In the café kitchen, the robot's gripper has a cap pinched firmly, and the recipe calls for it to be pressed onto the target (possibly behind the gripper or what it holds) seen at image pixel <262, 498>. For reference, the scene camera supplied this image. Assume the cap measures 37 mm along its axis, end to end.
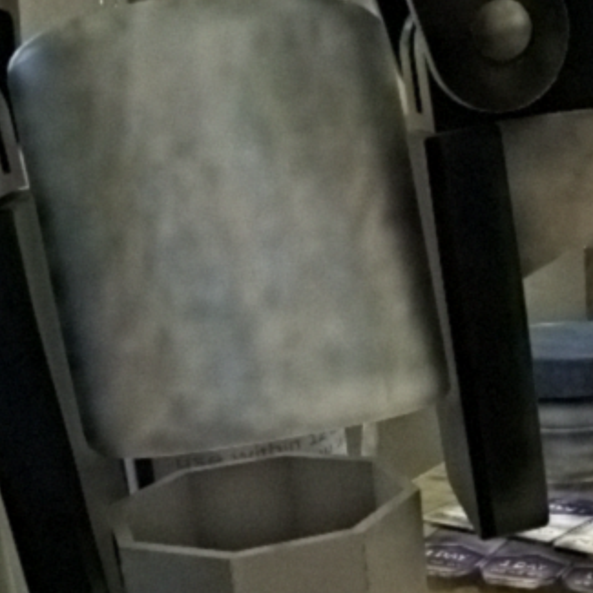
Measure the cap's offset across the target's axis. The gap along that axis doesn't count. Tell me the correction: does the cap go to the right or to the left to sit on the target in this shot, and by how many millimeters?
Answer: To the left, 2.3 millimeters

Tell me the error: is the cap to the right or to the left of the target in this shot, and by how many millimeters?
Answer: To the right, 2.3 millimeters

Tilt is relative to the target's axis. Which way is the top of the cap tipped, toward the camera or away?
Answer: away

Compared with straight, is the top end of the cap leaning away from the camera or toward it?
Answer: Away

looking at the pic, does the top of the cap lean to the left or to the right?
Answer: left

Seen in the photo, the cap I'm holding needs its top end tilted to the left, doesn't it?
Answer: No

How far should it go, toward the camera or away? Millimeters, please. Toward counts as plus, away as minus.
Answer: +3.1 mm

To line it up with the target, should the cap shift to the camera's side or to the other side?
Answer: the camera's side
